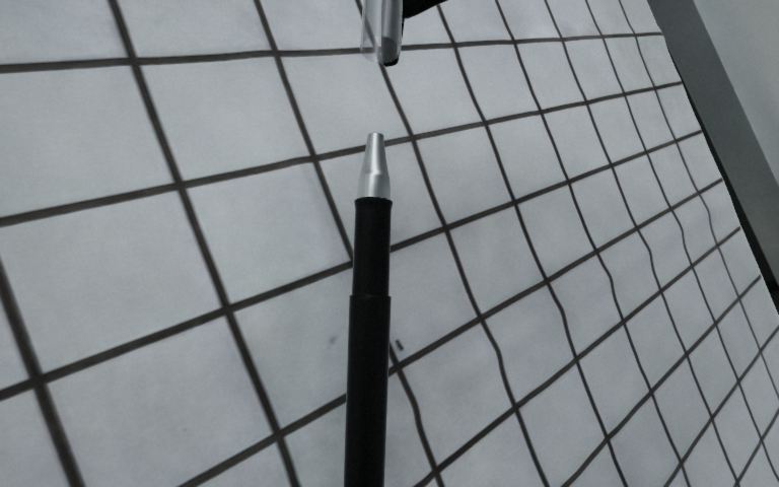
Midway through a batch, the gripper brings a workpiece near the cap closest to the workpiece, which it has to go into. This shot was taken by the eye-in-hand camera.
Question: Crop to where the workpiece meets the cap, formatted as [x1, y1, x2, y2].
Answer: [200, 0, 520, 320]
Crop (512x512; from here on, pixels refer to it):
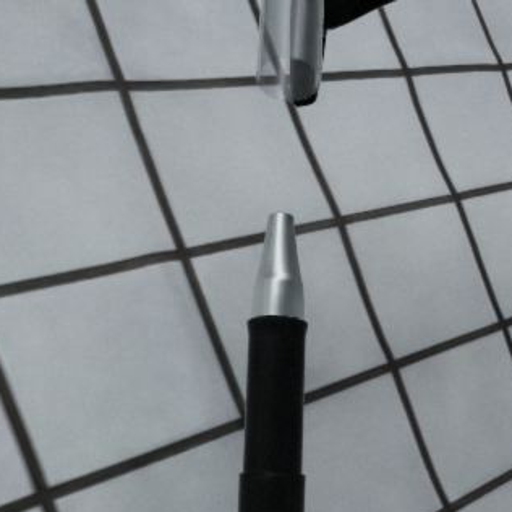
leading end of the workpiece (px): [281, 214]
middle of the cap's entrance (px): [288, 80]
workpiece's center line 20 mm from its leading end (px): [276, 354]
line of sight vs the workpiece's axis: 74°
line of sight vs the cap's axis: 50°
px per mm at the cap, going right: 6.7
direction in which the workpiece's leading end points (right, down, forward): [0.03, -1.00, 0.07]
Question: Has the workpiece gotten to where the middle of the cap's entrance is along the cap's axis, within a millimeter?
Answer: no
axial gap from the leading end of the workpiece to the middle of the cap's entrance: 0.0219 m
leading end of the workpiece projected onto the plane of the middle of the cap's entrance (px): [287, 87]
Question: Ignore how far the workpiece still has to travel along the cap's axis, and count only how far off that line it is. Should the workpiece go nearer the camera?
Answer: Yes
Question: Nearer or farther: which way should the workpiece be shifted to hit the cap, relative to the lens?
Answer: Nearer
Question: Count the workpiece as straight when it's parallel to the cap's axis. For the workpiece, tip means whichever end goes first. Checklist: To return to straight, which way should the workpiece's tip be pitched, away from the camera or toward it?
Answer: The tip should be pitched 15° away from the camera.
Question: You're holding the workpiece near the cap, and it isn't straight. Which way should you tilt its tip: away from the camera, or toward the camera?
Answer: away
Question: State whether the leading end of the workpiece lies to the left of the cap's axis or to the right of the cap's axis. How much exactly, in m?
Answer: 0.0000 m
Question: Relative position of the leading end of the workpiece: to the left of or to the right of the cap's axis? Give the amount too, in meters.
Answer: 0.0000 m
